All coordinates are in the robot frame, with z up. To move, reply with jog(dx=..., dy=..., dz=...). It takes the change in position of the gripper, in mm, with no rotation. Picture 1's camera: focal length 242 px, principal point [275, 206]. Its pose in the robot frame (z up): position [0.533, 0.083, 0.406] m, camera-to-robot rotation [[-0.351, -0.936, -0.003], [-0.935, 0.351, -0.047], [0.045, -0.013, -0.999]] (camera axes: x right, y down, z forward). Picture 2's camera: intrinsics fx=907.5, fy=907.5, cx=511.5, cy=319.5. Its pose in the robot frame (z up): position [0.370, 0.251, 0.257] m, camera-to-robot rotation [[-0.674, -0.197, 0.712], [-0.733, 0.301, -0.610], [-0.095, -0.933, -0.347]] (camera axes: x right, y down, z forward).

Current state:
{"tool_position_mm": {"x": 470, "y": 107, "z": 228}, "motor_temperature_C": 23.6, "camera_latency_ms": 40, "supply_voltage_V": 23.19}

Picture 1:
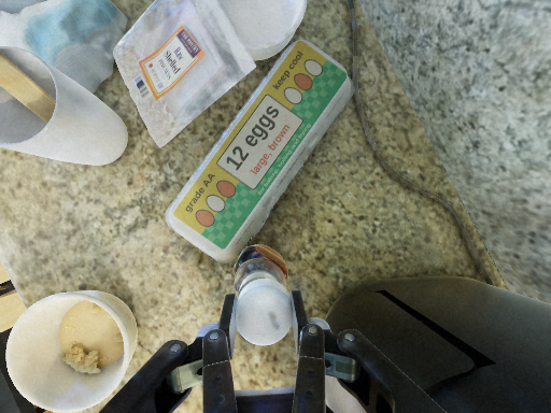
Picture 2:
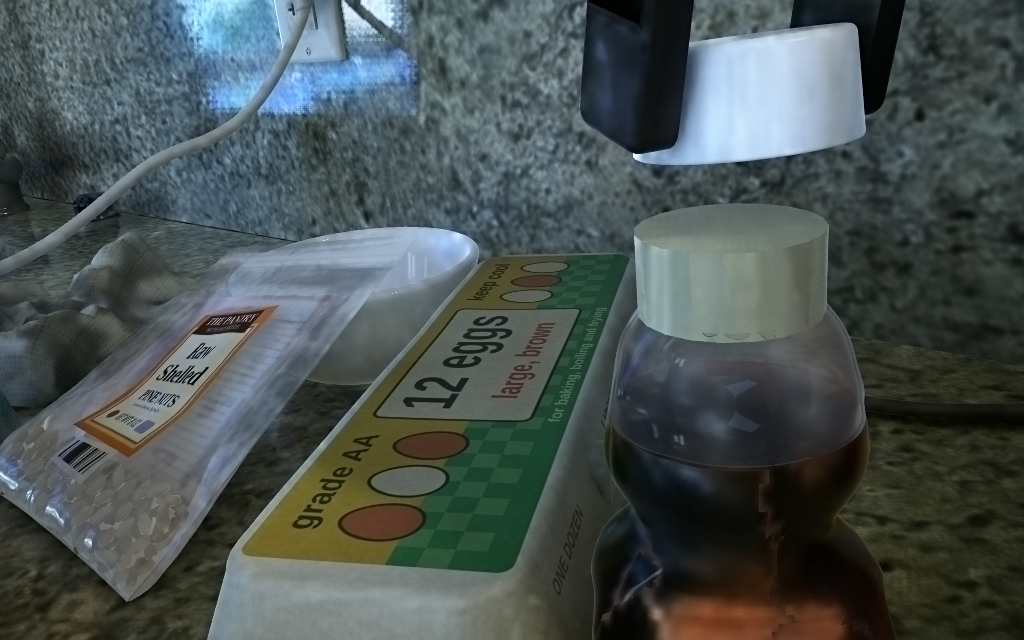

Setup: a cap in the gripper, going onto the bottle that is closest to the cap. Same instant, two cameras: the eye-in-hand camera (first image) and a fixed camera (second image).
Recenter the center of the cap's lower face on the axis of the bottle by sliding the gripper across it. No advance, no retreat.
jog(dx=1, dy=4, dz=0)
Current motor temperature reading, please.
23.6 C
